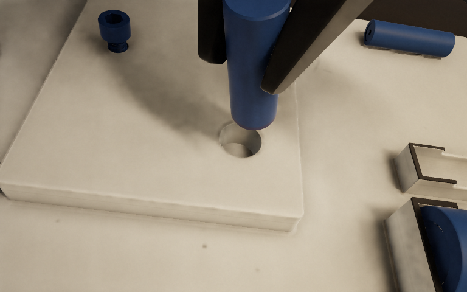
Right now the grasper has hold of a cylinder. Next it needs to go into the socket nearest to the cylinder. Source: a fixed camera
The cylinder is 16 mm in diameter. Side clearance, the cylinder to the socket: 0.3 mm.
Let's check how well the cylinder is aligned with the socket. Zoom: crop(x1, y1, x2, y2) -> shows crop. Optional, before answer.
crop(140, 0, 410, 270)
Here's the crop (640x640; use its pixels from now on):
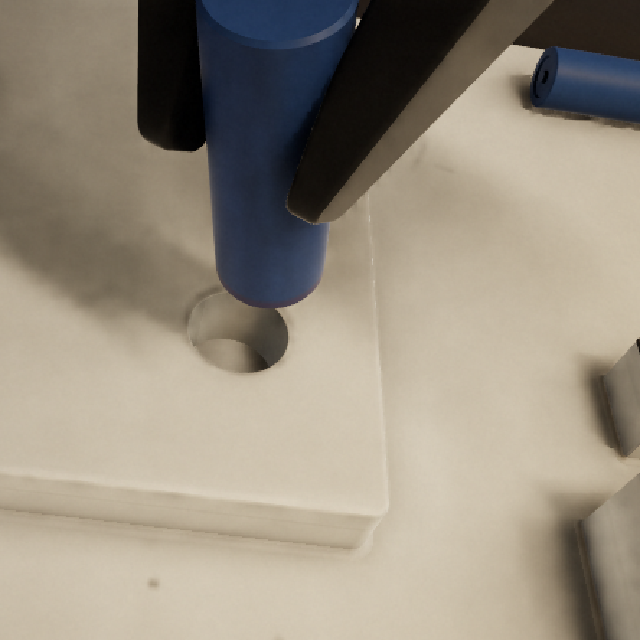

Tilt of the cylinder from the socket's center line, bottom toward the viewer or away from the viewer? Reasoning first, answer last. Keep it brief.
If it were straight, the cylinder would be seen about 43° from end-on
It's seen about 33° from end-on
Its back end leans 43 - 33 = 10° toward the viewer, so its bottom points away from the viewer
Answer: Away

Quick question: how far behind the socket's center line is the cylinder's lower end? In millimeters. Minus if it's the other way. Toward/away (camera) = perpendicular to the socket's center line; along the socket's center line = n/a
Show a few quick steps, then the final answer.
Bottom at (270, 263), socket at (238, 330)
Gap along the axis ≈ 19.3 mm
Pushed straight in, it lands at (247, 340)
Its miss has a component of 6.9 px toward the viewer
Scale that way ≈ 4.73 px/mm
Offset = 6.9 / 4.73 = 1.5 mm
Answer: -1.5

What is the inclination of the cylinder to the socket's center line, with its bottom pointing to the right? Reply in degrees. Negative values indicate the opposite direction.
+8

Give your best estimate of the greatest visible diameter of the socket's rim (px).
100 px

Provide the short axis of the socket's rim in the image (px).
79 px

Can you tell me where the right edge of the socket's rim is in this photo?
(287, 344)

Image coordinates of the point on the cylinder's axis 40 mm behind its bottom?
(275, 56)

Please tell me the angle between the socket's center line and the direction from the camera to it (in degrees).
38°

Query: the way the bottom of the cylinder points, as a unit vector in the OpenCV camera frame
[0.04, 0.46, 0.89]
